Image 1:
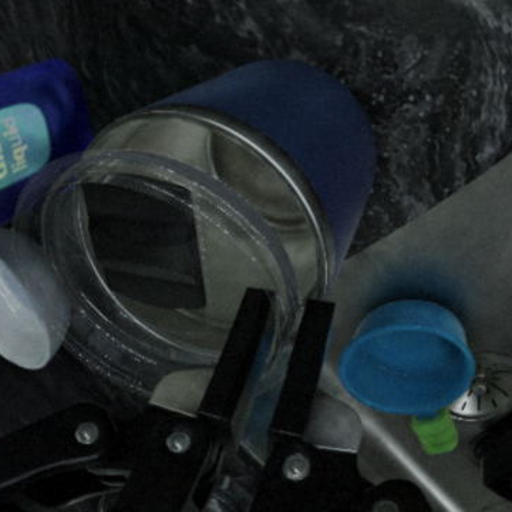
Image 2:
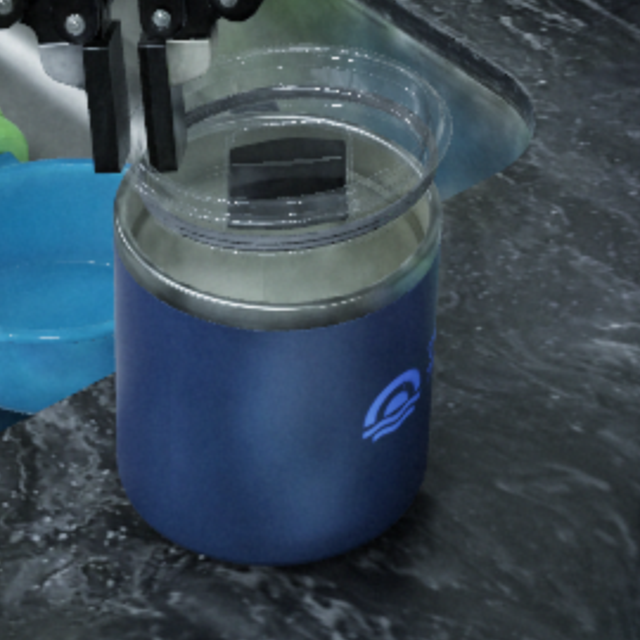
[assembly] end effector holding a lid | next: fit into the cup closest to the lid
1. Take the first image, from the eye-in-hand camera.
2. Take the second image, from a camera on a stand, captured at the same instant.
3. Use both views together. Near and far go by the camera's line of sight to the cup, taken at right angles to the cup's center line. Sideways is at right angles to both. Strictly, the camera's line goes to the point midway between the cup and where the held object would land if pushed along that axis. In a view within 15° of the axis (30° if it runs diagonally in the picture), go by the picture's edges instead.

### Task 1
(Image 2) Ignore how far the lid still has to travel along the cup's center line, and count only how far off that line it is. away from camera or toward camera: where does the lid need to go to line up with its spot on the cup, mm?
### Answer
toward camera, 3.0 mm
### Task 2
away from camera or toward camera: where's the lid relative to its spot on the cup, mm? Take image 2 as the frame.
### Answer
away from camera, 3.0 mm
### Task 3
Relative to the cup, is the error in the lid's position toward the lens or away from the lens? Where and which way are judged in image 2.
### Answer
Away from the lens
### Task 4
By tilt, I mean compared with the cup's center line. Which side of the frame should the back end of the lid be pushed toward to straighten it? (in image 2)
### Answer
Right
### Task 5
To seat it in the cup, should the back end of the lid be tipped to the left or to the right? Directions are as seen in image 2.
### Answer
right
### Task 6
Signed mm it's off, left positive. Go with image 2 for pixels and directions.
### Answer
-2.8 mm
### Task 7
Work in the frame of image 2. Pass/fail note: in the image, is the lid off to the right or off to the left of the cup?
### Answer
Off to the right
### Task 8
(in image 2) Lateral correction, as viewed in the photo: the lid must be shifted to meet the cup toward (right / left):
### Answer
Left
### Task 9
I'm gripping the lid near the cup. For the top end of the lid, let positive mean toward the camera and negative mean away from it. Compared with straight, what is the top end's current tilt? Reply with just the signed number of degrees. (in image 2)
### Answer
-5
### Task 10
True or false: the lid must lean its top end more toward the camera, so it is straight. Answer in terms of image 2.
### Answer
True
